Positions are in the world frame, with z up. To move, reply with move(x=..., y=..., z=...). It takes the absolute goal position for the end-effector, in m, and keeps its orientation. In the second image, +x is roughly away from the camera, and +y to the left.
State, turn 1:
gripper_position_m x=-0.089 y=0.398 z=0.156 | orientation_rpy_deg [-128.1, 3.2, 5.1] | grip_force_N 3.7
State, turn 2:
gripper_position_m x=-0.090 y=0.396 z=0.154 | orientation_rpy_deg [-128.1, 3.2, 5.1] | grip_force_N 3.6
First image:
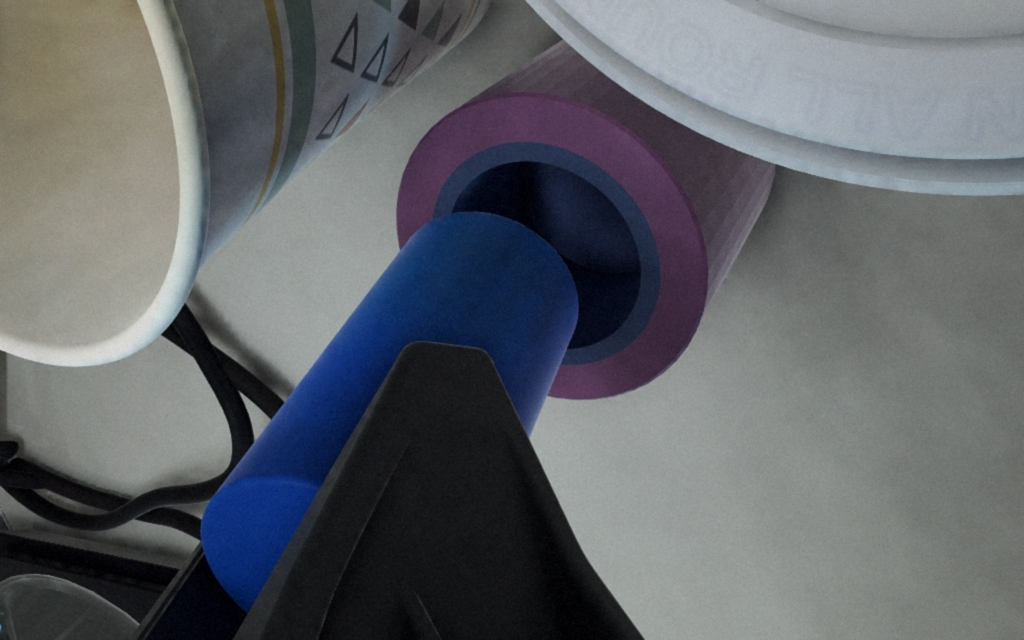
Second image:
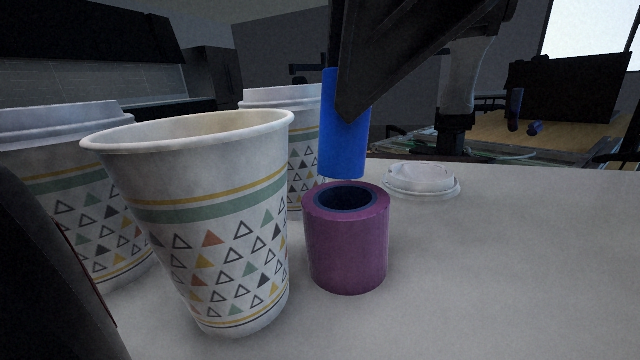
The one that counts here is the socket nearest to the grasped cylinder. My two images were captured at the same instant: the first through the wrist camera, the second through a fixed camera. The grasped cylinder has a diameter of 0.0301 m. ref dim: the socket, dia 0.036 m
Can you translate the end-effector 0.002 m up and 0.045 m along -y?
move(x=-0.090, y=0.351, z=0.156)

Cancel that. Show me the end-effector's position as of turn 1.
x=-0.089 y=0.398 z=0.156
